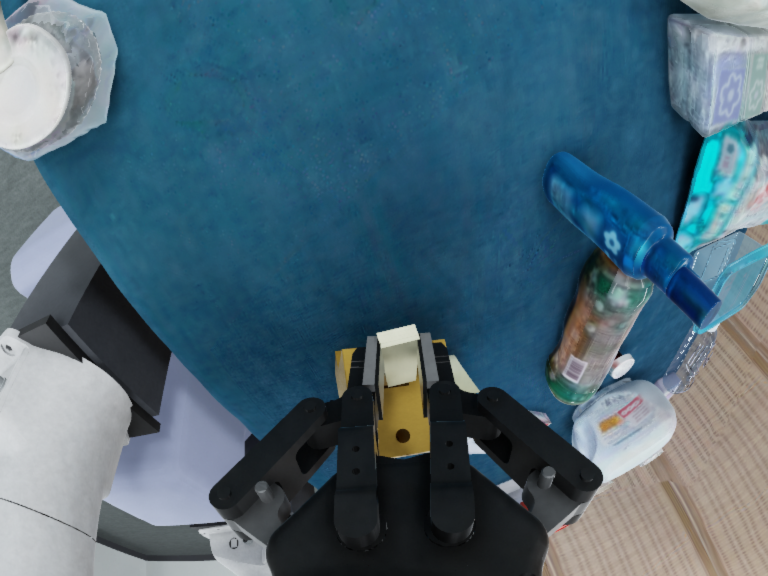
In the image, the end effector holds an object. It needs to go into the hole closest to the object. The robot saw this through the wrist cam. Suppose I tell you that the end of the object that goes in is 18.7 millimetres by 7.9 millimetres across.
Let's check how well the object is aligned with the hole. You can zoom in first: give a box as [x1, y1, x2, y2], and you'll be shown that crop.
[350, 310, 460, 420]
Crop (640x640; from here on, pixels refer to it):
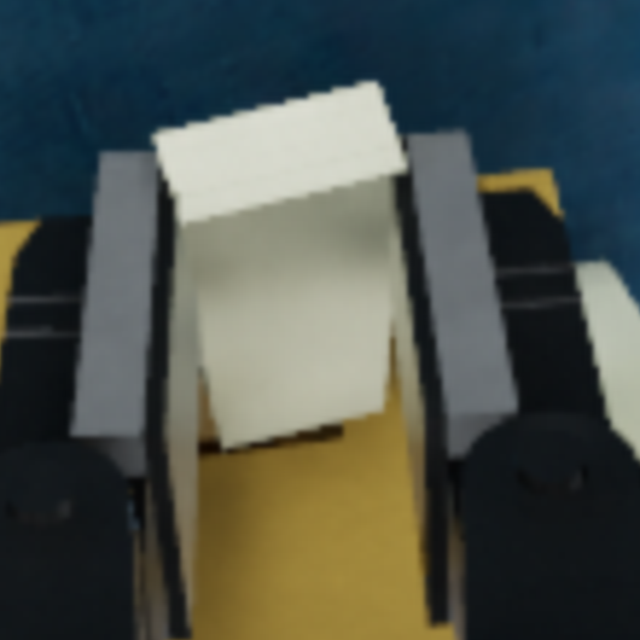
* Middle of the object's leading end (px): [294, 397]
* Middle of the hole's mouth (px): [252, 410]
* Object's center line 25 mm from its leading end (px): [290, 333]
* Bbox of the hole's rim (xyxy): [159, 360, 345, 460]
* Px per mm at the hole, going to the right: 8.6
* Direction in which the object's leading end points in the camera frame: [0.06, 0.48, 0.87]
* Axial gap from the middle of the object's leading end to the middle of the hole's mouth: 5 mm
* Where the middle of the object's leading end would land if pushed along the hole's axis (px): [284, 409]
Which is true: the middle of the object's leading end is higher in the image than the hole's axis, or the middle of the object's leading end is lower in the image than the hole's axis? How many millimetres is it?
0 mm
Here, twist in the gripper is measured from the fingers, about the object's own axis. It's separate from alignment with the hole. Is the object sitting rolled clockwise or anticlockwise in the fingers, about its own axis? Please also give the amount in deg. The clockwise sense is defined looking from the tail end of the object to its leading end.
11 degrees anticlockwise
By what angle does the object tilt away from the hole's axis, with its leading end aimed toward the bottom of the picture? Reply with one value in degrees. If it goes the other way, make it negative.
0
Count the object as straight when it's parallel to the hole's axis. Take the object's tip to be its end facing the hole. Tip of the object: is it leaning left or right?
Right.
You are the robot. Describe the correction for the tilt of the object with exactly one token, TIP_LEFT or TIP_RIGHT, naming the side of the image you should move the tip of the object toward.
TIP_LEFT
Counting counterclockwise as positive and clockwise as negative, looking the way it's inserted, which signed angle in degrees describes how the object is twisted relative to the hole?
4°
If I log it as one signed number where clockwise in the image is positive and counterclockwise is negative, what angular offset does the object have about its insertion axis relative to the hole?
-4°
